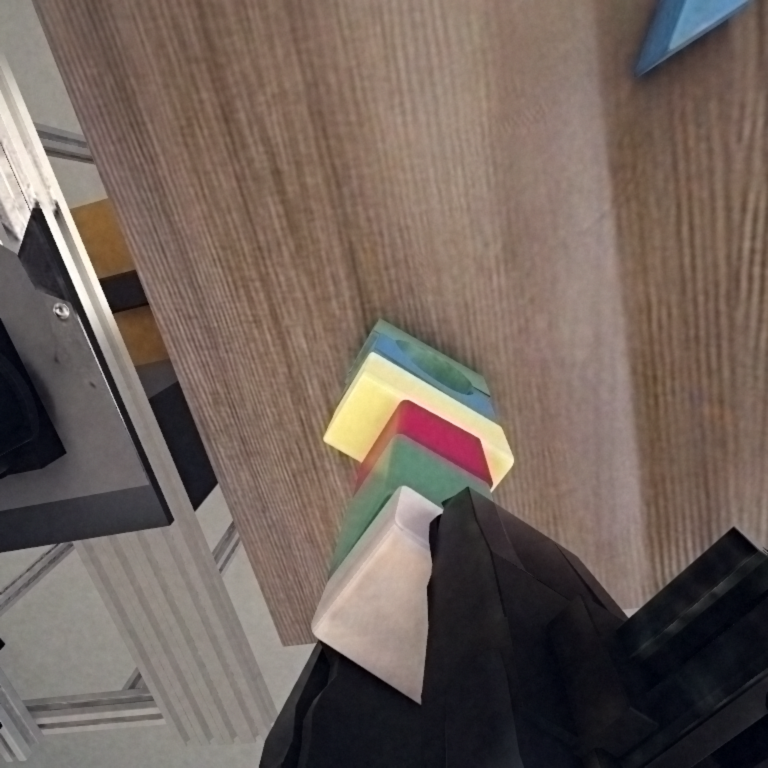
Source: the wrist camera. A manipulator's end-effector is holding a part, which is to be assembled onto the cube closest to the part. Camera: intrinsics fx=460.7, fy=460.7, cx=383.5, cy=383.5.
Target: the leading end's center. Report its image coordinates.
x=425, y=572
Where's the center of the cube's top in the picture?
x=414, y=572
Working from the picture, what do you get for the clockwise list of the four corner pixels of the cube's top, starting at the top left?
x=389, y=488, x=513, y=557, x=436, y=646, x=321, y=586
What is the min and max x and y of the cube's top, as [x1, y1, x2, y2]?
[321, 488, 513, 646]
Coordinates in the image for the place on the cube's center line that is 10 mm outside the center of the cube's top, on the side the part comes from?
x=413, y=608
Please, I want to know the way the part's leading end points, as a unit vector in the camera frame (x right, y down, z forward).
[0.15, -0.26, 0.95]
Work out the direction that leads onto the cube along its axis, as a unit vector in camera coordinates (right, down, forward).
[0.09, -0.32, 0.94]
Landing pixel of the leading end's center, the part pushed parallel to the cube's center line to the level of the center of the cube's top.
x=425, y=562
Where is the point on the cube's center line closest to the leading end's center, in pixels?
x=414, y=582
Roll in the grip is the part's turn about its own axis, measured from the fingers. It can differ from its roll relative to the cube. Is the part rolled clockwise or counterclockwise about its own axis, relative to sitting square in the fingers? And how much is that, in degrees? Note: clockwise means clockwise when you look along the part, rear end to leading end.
Counterclockwise, 1.4°
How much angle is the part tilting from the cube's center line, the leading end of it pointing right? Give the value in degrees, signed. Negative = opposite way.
3.6
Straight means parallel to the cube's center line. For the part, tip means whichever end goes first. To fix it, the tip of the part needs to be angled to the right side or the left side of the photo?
It needs to be angled to the left side.
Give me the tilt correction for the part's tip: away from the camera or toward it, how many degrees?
Toward the camera, 3.6°
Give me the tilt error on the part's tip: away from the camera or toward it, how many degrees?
Away from the camera, 3.6°
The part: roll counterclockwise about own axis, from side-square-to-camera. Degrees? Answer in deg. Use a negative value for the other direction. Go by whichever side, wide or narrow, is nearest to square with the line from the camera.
-29.1
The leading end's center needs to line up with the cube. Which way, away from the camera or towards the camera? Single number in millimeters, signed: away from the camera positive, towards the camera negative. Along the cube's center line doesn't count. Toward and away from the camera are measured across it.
3
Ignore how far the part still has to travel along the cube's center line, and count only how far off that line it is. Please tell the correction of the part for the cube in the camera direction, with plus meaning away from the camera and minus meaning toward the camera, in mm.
+3 mm
